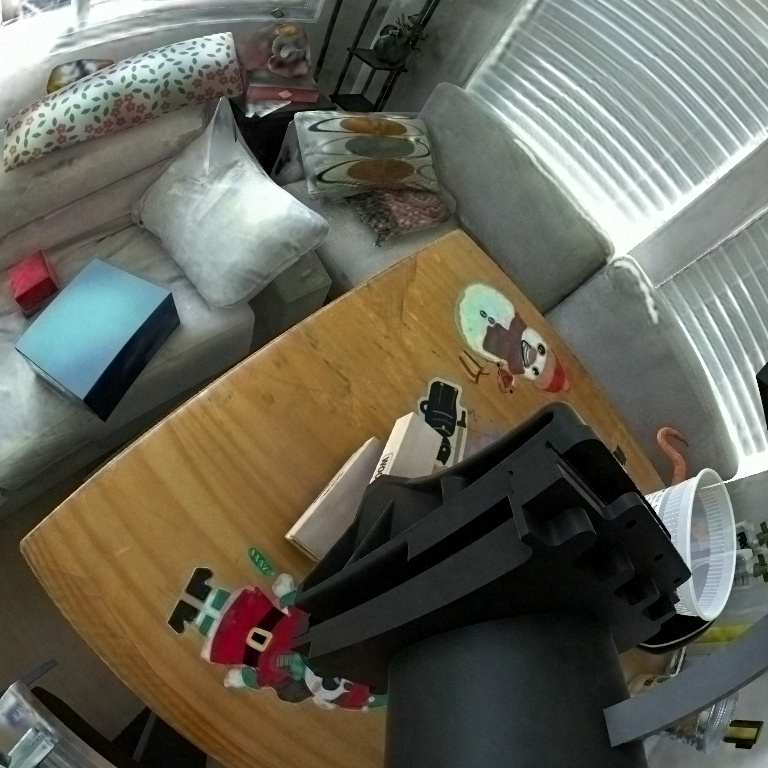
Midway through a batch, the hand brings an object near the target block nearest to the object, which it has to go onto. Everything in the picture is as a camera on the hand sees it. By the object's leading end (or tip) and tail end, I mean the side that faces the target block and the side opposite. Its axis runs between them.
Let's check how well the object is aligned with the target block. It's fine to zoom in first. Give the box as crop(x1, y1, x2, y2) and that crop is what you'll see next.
crop(260, 370, 530, 640)
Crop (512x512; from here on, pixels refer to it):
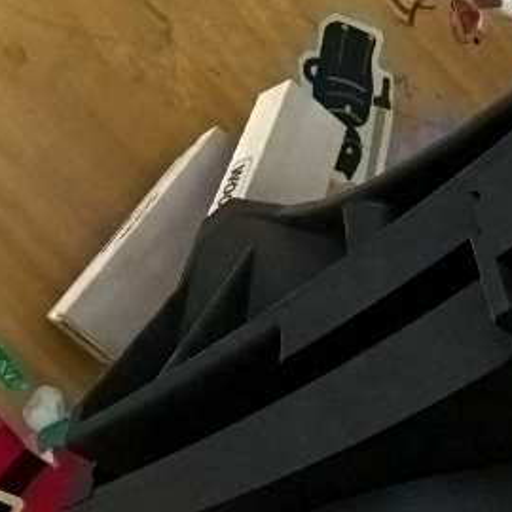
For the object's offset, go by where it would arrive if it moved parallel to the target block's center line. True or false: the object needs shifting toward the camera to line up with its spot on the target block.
True
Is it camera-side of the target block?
No.
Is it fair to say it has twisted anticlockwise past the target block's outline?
Yes
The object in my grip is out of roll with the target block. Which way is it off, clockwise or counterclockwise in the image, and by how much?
Counterclockwise, by 10°.
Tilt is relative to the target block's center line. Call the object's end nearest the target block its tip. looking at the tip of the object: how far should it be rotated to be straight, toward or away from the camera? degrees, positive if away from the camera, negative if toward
+16°
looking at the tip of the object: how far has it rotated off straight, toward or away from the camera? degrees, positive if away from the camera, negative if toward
-16°
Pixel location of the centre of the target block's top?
(174, 242)
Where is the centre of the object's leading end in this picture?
(247, 220)
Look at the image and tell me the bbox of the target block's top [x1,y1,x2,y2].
[59, 122, 276, 370]
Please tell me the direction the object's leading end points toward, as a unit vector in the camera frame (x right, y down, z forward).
[-0.60, 0.38, 0.71]
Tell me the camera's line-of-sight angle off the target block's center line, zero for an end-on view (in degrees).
18
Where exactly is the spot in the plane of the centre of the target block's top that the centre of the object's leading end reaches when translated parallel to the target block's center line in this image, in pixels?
(221, 228)
